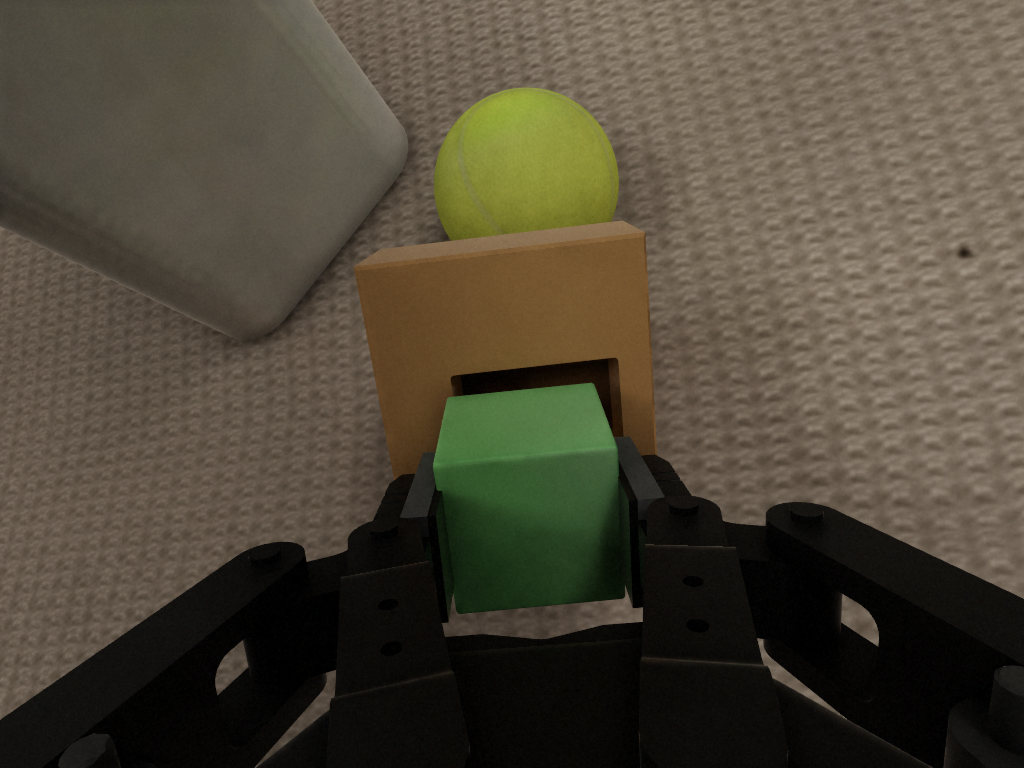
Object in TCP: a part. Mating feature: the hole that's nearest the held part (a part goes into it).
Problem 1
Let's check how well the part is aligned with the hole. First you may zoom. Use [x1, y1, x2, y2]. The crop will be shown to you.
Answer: [350, 220, 690, 560]
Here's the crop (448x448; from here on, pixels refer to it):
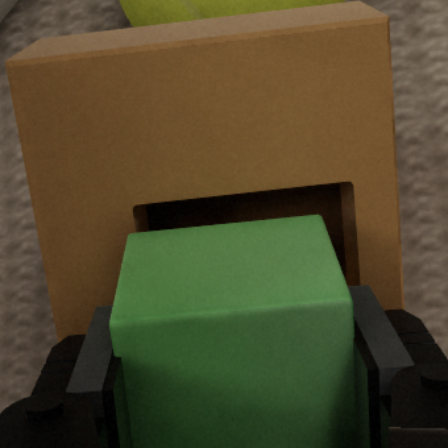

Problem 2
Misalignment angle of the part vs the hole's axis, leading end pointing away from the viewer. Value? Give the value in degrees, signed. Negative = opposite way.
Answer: -2.3

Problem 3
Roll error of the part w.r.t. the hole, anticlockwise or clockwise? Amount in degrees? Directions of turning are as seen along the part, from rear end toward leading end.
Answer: Clockwise, 0.8°

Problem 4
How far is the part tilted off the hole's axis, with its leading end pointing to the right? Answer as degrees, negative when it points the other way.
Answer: -0.6

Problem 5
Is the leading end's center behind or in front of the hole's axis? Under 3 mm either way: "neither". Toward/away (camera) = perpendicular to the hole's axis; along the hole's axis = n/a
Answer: neither

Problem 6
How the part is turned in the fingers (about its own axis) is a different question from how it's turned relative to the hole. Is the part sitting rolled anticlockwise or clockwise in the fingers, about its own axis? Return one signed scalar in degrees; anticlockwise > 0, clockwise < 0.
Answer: +1.4
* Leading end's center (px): (233, 309)
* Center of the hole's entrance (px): (253, 295)
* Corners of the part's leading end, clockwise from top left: (127, 232), (321, 212), (332, 382), (151, 399)
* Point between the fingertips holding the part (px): (237, 360)
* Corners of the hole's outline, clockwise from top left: (131, 205), (353, 180), (367, 378), (161, 400)
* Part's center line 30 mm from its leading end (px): (239, 394)
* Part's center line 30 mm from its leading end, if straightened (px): (237, 388)
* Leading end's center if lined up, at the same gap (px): (253, 297)
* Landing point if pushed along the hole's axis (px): (233, 306)
